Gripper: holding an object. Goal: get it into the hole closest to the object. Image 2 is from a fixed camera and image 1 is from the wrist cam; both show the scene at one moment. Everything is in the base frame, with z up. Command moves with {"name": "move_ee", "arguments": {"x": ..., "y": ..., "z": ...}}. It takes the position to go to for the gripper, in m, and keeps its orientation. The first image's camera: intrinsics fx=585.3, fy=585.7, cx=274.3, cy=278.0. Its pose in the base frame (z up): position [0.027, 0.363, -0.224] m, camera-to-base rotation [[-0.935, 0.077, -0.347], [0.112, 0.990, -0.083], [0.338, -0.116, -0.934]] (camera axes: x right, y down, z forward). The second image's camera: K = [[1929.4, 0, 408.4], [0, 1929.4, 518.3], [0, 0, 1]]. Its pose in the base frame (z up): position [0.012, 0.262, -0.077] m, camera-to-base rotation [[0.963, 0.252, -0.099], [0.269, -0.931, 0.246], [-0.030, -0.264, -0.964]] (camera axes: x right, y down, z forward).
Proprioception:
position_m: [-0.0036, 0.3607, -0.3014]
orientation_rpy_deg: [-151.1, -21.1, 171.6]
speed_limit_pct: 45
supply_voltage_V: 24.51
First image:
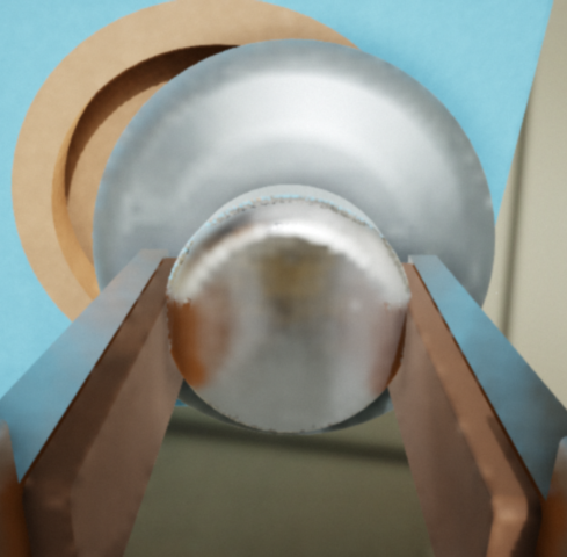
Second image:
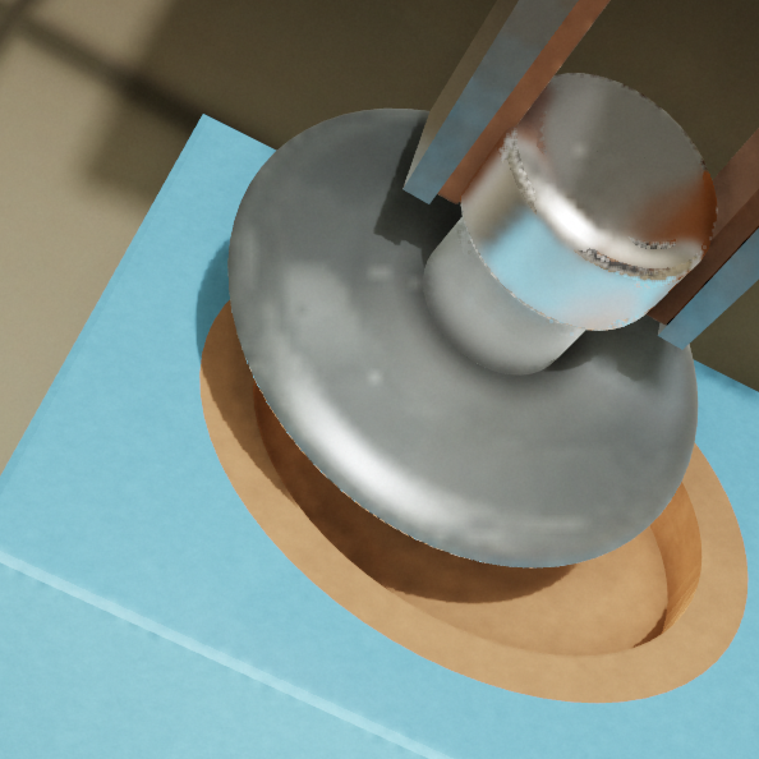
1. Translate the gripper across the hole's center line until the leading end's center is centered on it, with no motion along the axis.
{"name": "move_ee", "arguments": {"x": 0.0076, "y": 0.3631, "z": -0.3075}}
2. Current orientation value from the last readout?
[-151.1, -21.1, 171.6]
